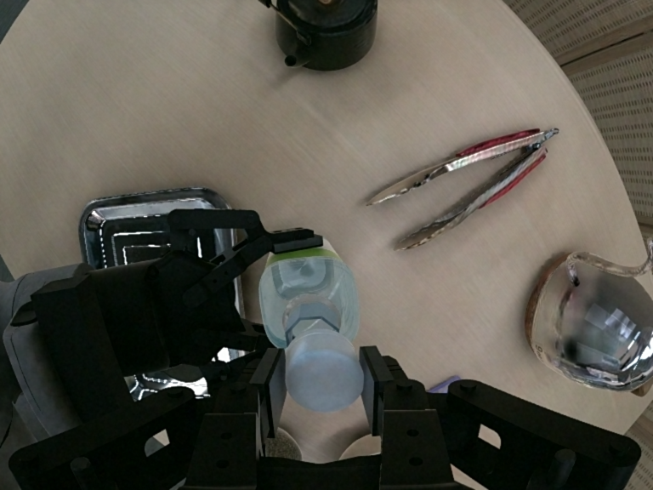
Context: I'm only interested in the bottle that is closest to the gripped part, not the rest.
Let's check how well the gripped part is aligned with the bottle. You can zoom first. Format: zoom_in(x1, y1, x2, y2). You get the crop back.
zoom_in(260, 280, 390, 410)
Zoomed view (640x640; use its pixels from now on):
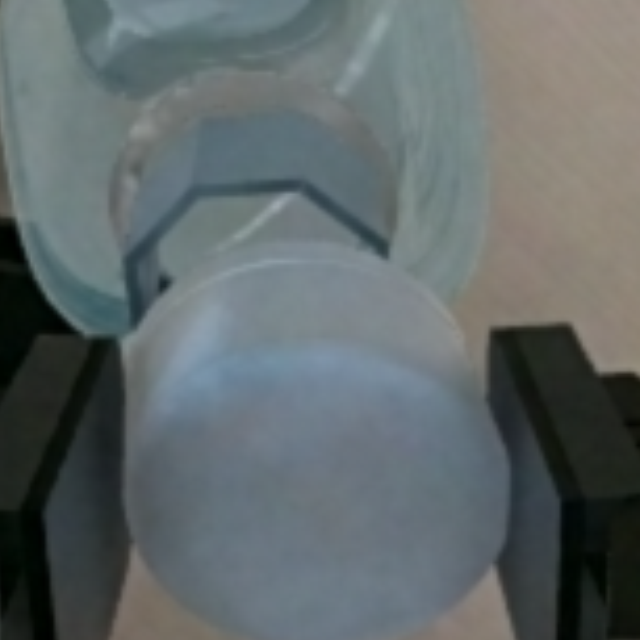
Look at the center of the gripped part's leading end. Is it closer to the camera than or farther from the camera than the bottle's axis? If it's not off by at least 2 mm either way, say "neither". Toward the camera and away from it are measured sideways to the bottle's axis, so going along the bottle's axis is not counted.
farther
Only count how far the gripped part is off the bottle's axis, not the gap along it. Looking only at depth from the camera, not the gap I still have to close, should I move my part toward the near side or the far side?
Toward the near side.
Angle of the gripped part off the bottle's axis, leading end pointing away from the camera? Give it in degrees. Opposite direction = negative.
2
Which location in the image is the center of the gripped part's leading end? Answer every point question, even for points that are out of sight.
[299, 393]
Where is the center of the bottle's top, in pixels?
[258, 300]
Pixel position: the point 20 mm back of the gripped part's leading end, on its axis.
[297, 518]
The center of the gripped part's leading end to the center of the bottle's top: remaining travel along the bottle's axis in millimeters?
11.0 mm
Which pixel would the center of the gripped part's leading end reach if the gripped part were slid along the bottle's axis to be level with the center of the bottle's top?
[298, 334]
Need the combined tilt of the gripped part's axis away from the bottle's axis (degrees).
2°
